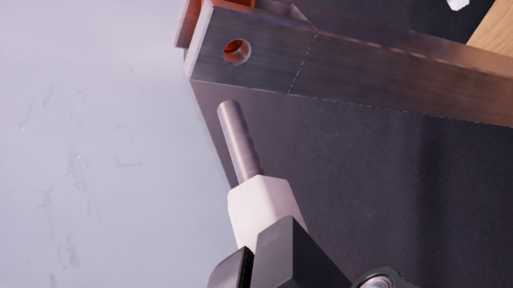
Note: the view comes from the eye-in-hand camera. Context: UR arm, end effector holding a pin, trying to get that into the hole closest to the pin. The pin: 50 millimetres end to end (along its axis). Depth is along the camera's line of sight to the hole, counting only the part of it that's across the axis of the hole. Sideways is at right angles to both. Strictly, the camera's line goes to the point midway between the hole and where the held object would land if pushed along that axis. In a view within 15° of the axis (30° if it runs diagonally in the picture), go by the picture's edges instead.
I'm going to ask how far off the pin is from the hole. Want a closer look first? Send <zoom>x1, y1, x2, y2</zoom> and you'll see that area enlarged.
<zoom>160, 0, 360, 200</zoom>
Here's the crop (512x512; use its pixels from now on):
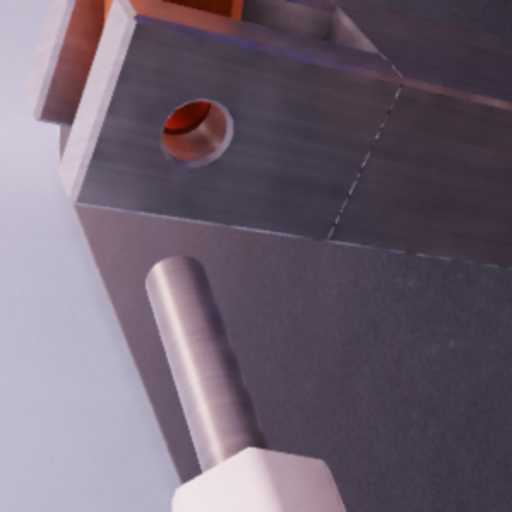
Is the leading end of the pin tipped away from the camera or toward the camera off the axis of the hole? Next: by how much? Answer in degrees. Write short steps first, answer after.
Leading end at (173, 273)
20 mm back along its center line: (224, 424)
If it were straight, that would be at (241, 409)
The difference has a component of 5.8 px away from the camera
At about 7.76 px/mm, that's 5.8 / 7.76 = 0.7 mm
Its tail end leans asin(0.7 / 20) = 2° that way, so its leading end points toward the camera
Answer: Toward, 2°
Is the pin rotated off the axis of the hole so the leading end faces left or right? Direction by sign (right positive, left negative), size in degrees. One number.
6
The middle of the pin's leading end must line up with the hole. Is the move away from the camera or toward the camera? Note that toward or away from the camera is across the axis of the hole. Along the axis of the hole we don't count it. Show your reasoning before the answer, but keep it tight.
Leading end at (173, 273), hole at (196, 133)
Gap along the axis ≈ 6.7 mm
Pushed straight in, it lands at (154, 234)
Its miss has a component of 69.1 px away from the camera
Scale that way ≈ 8.18 px/mm
Offset = 69.1 / 8.18 = 8.4 mm
Answer: Toward
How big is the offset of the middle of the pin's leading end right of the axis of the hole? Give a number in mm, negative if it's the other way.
-8.4
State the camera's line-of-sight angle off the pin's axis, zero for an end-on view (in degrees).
43°
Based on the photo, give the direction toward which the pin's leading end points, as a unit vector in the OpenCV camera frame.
[-0.26, -0.71, 0.66]
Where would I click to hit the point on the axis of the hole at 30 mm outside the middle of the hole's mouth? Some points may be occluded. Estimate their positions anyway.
(311, 324)
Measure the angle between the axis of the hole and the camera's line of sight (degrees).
35°
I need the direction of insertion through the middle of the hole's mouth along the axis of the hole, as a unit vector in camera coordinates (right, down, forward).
[-0.33, -0.64, 0.69]
